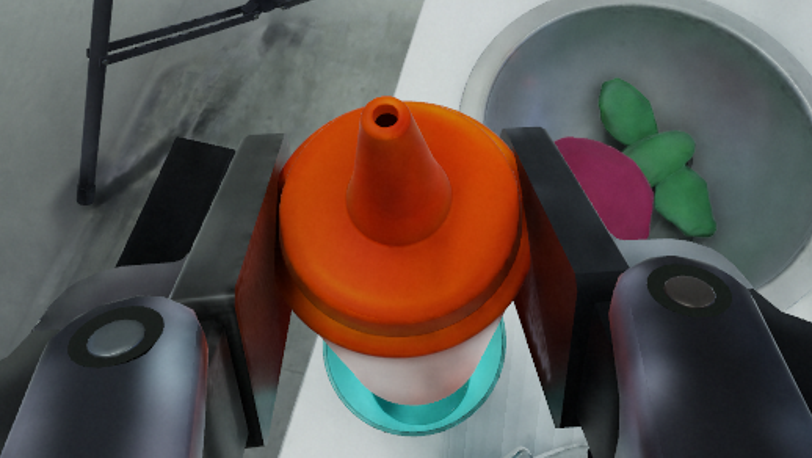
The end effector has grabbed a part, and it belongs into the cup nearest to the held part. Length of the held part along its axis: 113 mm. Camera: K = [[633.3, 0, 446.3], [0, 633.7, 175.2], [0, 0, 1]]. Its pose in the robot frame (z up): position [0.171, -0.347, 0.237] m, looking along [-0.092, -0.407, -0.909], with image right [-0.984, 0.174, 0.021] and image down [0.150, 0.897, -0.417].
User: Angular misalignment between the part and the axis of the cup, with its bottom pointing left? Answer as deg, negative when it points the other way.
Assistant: 0

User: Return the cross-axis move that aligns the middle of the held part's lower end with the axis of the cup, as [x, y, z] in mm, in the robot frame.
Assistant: [0.2, 0.1, 0.0]

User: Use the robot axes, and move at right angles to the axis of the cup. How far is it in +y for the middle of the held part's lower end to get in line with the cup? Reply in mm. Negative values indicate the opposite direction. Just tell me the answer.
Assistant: 0.1

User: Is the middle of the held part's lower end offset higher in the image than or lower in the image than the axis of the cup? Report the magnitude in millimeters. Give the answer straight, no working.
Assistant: Higher, 0.1 mm

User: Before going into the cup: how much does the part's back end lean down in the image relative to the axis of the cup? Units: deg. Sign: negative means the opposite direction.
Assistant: 1
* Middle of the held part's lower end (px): (414, 331)
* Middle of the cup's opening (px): (414, 337)
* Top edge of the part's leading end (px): (416, 263)
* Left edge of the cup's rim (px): (326, 337)
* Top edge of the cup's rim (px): (416, 252)
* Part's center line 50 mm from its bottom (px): (409, 283)
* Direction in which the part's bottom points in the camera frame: [-0.03, 0.40, 0.92]

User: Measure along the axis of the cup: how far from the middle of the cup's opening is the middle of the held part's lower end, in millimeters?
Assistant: Hard to tell when looking along the axis: roughly 0 to 10 mm. A look from the side would help.
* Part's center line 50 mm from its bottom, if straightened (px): (407, 278)
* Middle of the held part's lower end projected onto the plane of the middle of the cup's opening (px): (415, 336)
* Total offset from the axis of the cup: 0.2 mm
